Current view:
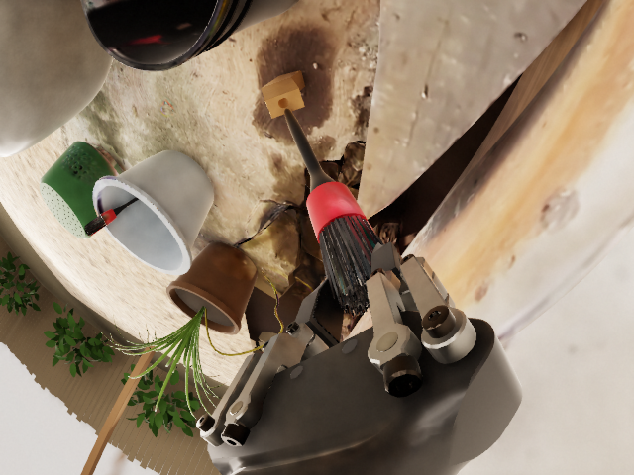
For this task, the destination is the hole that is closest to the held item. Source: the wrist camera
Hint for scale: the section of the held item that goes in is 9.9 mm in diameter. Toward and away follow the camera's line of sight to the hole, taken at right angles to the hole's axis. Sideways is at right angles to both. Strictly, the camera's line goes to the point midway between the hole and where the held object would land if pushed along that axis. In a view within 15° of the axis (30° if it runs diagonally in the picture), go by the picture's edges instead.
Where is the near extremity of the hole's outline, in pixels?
(281, 98)
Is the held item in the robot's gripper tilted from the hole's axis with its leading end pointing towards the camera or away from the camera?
Towards
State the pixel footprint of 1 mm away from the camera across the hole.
0.9
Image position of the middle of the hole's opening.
(283, 103)
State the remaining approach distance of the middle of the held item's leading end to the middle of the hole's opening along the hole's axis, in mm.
Hard to tell from this far: probably 0 to 29 mm. A closer look would settle it.
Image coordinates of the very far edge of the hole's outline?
(285, 107)
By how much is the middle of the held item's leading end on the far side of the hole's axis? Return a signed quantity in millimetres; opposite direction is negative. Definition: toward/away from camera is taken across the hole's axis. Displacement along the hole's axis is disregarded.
7.2
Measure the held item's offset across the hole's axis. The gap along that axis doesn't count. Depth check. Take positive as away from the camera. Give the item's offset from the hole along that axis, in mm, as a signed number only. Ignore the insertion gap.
+7.2
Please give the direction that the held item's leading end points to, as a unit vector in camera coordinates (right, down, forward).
[-0.27, -0.74, 0.62]
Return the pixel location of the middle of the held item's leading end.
(286, 109)
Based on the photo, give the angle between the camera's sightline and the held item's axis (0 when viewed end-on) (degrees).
27
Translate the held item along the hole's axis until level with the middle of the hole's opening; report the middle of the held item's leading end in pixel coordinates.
(286, 108)
